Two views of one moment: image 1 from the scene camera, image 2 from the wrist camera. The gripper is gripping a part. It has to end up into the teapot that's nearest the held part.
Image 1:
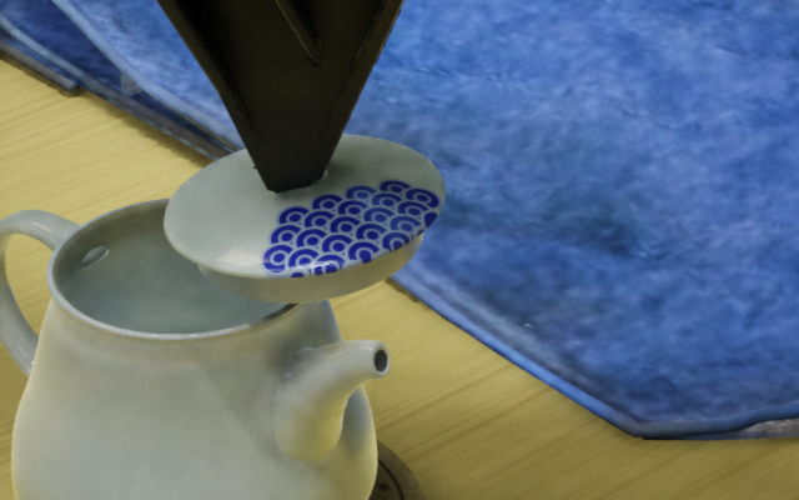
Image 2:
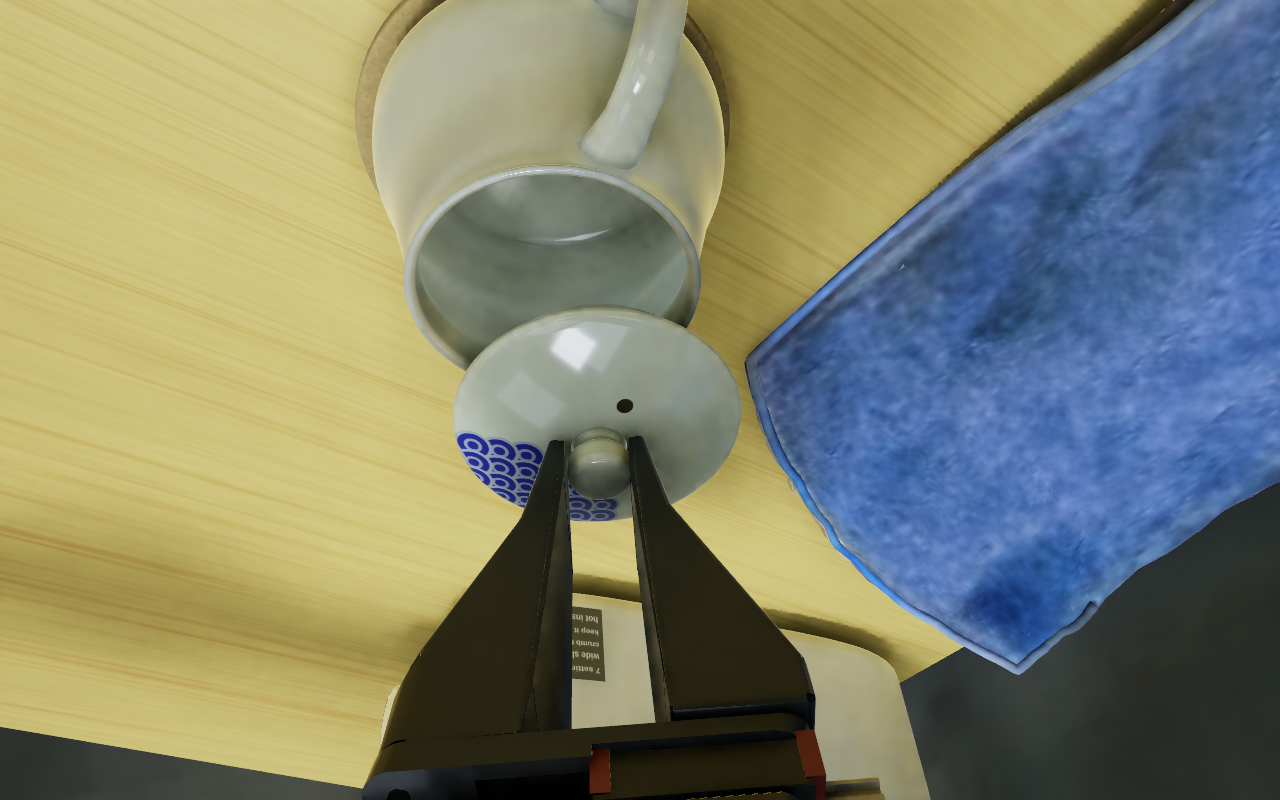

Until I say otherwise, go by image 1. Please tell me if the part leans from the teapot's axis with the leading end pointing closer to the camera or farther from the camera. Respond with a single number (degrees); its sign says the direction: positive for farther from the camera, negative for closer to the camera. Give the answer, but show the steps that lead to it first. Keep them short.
If it were straight, the part would be seen about 60° from end-on
It's seen about 61° from end-on
Its tail end leans 61 - 60 = 1° farther from the camera, so its leading end points closer to the camera
Answer: -1

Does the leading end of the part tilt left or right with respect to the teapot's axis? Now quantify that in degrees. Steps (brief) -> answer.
Leading end at (310, 246)
10 mm back along its center line: (304, 207)
If it were straight, that would be at (309, 207)
The difference has a component of 4.5 px left
At about 4.48 px/mm, that's 4.5 / 4.48 = 1.0 mm
Its tail end leans asin(1.0 / 10) = 6° that way, so its leading end points right
Answer: right, 6°
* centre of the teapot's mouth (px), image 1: (184, 263)
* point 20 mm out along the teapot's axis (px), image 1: (180, 186)
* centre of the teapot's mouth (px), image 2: (554, 292)
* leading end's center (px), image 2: (596, 392)
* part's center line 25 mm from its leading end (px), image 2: (600, 470)
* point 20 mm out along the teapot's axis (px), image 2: (555, 360)
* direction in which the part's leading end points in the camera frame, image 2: [-0.06, -0.66, 0.75]
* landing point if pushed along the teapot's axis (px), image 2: (596, 380)
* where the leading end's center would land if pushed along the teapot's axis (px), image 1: (310, 260)
